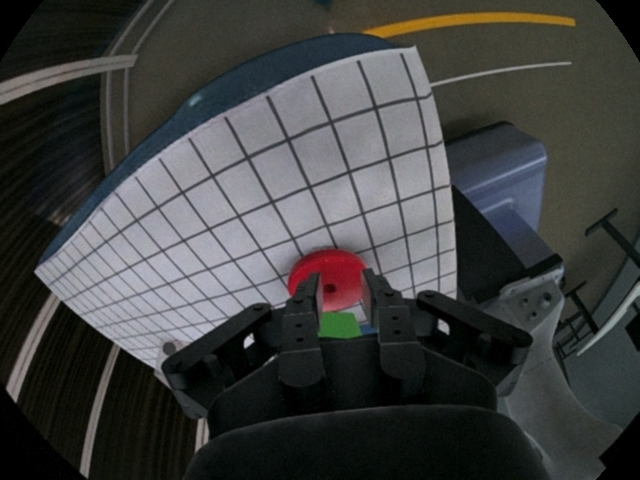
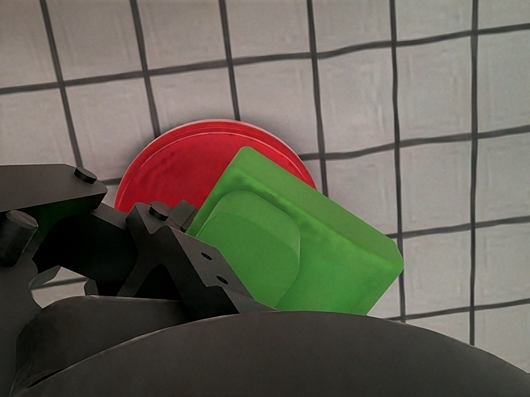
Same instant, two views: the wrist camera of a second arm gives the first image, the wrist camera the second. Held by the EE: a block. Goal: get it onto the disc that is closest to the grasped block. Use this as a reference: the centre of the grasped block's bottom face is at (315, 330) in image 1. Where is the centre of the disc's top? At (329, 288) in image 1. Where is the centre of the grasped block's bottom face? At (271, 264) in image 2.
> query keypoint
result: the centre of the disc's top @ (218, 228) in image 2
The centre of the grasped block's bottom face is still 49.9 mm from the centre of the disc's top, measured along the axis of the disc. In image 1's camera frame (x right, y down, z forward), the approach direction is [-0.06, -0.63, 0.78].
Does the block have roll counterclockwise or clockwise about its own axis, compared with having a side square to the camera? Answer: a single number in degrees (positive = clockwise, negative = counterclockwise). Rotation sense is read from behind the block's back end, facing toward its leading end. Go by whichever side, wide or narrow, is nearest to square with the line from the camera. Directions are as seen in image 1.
25

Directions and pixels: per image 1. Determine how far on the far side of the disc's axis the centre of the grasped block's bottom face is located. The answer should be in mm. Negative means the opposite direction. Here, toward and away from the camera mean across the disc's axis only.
7.3

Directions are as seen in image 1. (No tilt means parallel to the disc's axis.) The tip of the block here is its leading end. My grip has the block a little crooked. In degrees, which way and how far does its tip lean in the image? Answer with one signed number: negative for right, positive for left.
8°

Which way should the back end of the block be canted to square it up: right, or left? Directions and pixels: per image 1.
It should be canted left.

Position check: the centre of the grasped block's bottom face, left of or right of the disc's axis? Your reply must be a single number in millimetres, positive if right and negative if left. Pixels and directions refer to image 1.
-19.6

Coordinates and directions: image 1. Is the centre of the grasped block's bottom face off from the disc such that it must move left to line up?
no
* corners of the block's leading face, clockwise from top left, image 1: (293, 310), (354, 312), (333, 345), (279, 345)
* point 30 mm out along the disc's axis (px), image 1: (332, 309)
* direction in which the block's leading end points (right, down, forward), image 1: [-0.20, -0.59, 0.79]
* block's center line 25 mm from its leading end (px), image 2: (266, 296)
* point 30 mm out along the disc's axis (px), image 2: (216, 253)
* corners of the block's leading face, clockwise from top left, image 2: (244, 142), (399, 243), (295, 371), (152, 283)
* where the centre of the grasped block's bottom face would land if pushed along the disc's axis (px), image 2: (263, 220)
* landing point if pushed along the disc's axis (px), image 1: (313, 294)
